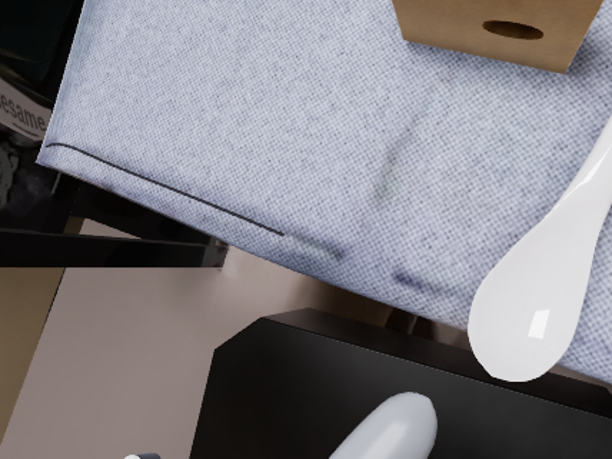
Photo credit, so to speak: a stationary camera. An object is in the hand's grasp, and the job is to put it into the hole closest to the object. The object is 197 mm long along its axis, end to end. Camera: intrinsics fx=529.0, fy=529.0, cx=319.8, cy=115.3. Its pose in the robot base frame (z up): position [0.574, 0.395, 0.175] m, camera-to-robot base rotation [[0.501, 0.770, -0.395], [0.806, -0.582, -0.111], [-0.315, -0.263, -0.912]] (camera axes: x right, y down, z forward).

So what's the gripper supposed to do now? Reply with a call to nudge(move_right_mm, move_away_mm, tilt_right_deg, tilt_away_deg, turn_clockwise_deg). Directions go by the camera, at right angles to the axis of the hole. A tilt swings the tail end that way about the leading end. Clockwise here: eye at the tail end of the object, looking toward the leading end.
nudge(-4.7, 1.6, 24, 10, 0)
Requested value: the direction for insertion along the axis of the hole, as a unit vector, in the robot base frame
[-0.63, 0.78, 0.00]
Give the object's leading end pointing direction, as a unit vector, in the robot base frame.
[-0.26, 0.95, -0.18]
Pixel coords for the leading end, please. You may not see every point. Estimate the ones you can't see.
(429, 398)
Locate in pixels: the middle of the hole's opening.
(512, 30)
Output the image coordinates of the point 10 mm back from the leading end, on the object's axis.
(402, 431)
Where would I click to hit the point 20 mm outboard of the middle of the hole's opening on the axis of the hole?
(493, 95)
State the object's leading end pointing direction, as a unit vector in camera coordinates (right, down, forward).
[0.69, -0.70, 0.17]
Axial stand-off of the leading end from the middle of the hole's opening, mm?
100.1 mm
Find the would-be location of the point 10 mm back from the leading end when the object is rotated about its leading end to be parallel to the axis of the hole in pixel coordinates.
(417, 440)
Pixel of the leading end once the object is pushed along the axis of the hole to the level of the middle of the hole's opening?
(530, 31)
